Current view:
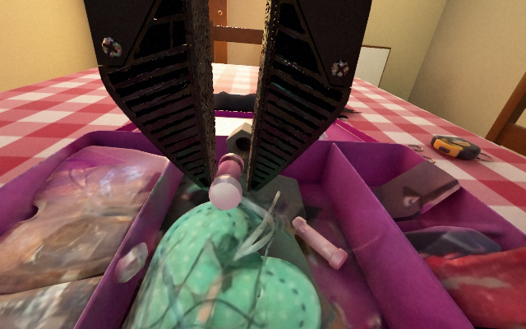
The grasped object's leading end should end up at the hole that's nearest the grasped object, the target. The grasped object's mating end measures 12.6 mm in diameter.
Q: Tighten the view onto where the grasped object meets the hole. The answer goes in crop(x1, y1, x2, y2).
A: crop(200, 110, 300, 210)
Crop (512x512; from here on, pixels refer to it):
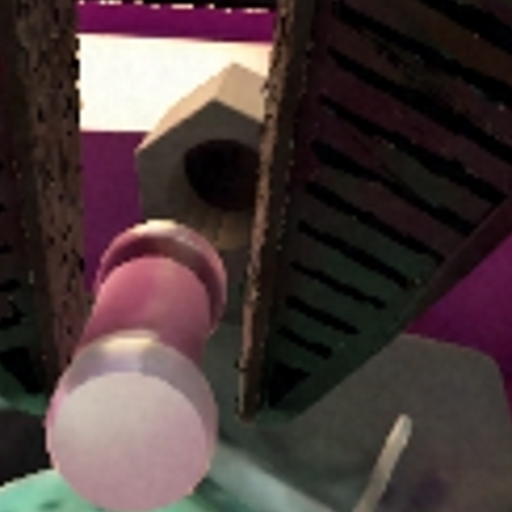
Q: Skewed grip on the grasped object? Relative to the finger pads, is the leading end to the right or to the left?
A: Right
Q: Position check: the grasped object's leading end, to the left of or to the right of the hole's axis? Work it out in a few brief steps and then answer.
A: Leading end at (164, 279), hole at (222, 194)
Gap along the axis ≈ 31.8 mm
Pushed straight in, it lands at (194, 206)
Its miss has a component of 28.9 px to the left
Scale that way ≈ 7.96 px/mm
Offset = 28.9 / 7.96 = 3.6 mm
Answer: Left
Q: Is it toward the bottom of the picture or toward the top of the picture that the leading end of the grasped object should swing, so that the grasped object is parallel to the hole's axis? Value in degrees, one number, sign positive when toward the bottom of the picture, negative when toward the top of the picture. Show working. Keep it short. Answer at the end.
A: Leading end at (164, 279)
30 mm back along its center line: (117, 401)
If it were straight, that would be at (116, 394)
The difference has a component of 7.0 px toward the bottom of the picture
At about 12.4 px/mm, that's 7.0 / 12.4 = 0.6 mm
Its tail end leans asin(0.6 / 30) = 1° that way, so its leading end points toward the top of the picture
Answer: 1
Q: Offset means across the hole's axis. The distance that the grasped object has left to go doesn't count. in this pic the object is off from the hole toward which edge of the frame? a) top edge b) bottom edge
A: b
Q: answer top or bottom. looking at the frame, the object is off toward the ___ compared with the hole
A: bottom
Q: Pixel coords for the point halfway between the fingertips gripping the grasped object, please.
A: (158, 398)
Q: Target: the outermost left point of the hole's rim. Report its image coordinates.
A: (166, 194)
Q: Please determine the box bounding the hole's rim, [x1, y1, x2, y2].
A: [167, 139, 278, 248]
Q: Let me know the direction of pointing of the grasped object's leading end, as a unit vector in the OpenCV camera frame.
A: [-0.01, -0.30, 0.95]
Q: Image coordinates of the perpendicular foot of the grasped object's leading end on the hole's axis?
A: (199, 265)
